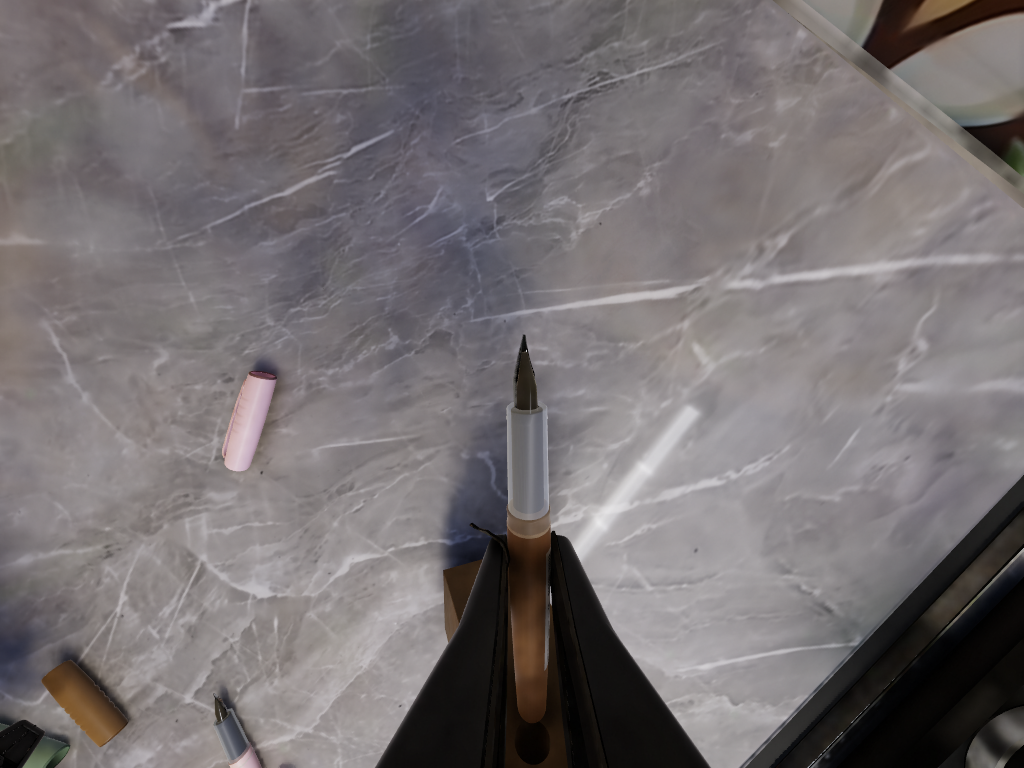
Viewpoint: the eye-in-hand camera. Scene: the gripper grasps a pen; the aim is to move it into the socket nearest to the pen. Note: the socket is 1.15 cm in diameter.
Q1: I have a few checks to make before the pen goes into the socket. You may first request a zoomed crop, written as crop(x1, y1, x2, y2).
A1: crop(390, 488, 670, 768)
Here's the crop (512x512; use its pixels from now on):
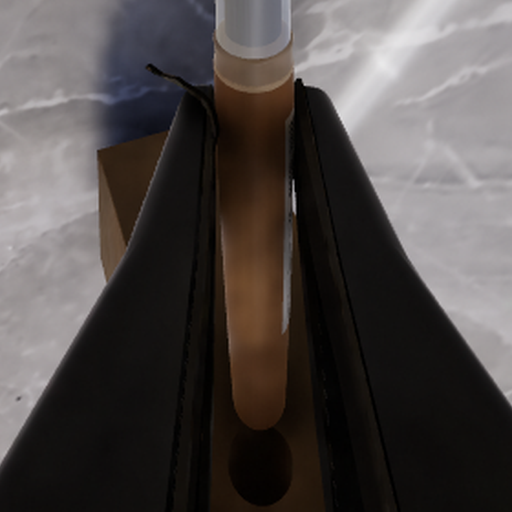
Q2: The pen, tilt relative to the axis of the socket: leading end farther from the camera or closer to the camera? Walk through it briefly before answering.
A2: If it were straight, the pen would be seen about 38° from end-on
It's seen about 27° from end-on
Its rear end leans 38 - 27 = 11° closer to the camera, so its leading end points farther from the camera
Answer: farther
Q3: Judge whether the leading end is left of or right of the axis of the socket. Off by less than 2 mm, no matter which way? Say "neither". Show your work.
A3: Leading end at (259, 401), socket at (260, 462)
Gap along the axis ≈ 2.6 mm
Pushed straight in, it lands at (259, 414)
Its miss has a component of 1.4 px left
Scale that way ≈ 5.55 px/mm
Offset = 1.4 / 5.55 = 0.3 mm
Answer: neither
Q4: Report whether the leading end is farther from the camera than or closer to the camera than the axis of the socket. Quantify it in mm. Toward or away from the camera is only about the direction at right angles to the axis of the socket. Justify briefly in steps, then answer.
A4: Leading end at (259, 401), socket at (260, 462)
Gap along the axis ≈ 2.6 mm
Pushed straight in, it lands at (259, 414)
Its miss has a component of 48.1 px farther from the camera
Scale that way ≈ 6.68 px/mm
Offset = 48.1 / 6.68 = 7.2 mm
Answer: 7.2 mm farther
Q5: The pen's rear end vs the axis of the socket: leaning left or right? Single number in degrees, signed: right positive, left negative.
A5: -1
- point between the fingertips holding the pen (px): (253, 126)
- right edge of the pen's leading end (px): (284, 403)
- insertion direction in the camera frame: [0.00, 1.00, 0.10]
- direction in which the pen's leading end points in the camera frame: [0.03, 0.96, 0.28]
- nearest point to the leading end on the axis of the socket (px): (260, 449)
